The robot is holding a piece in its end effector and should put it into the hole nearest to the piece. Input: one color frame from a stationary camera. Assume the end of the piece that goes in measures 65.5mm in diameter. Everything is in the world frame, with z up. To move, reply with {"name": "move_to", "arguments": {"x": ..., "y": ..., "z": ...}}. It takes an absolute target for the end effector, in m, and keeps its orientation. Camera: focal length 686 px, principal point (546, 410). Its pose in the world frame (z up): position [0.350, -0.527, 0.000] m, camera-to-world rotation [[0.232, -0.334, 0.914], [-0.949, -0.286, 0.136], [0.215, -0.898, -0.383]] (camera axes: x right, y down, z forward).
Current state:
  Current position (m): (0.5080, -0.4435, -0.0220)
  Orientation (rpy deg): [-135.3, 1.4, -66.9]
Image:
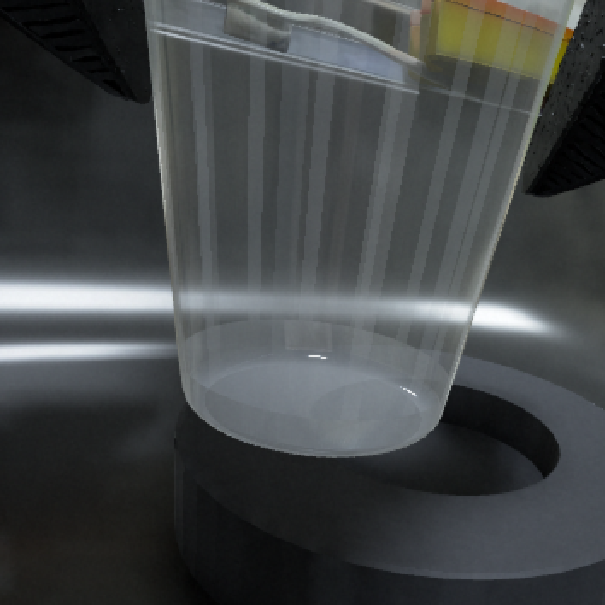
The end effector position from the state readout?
(0.5080, -0.4435, -0.0220)
